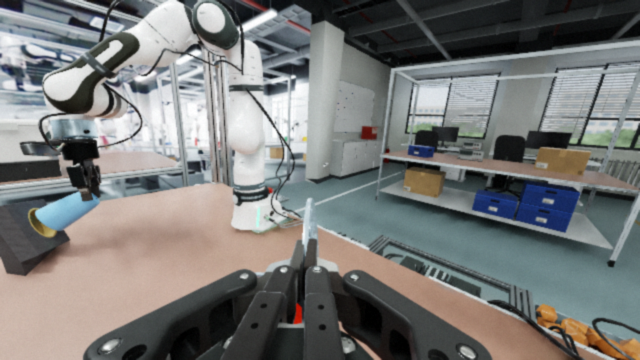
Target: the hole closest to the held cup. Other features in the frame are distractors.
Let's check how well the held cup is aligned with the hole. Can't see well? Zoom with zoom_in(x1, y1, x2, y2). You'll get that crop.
zoom_in(10, 170, 130, 290)
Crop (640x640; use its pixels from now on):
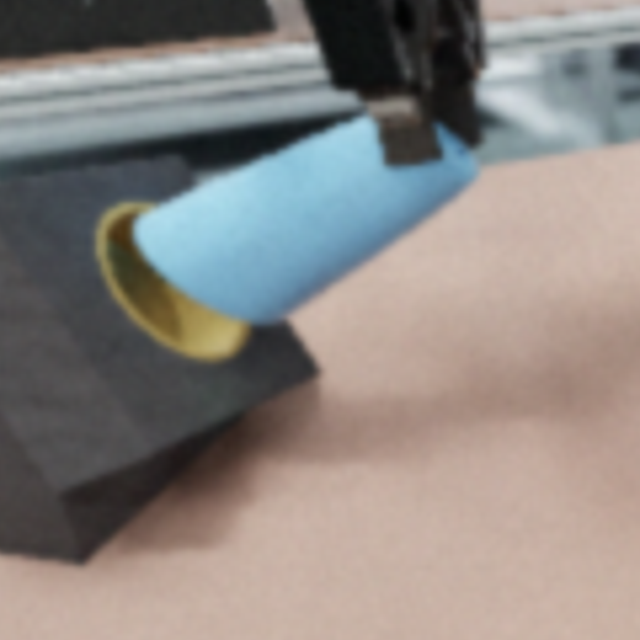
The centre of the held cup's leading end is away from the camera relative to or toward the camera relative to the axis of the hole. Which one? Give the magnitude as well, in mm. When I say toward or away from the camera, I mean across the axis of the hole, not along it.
Hard to tell from this view: probably between 3.0 mm away and 21.0 mm away. I'd look again from closer, or from another side.
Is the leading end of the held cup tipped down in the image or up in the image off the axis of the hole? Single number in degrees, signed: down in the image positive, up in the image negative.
13
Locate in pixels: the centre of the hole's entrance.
(177, 281)
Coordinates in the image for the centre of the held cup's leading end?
(214, 268)
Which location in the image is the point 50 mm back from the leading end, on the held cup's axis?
(321, 208)
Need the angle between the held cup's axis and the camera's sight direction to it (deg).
68°
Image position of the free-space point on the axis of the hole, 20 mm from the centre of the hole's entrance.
(228, 263)
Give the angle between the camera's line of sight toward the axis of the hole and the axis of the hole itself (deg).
65°
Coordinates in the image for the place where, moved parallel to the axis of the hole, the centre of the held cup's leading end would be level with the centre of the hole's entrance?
(185, 279)
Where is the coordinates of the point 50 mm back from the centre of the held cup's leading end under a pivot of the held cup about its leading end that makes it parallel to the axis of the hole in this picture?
(335, 226)
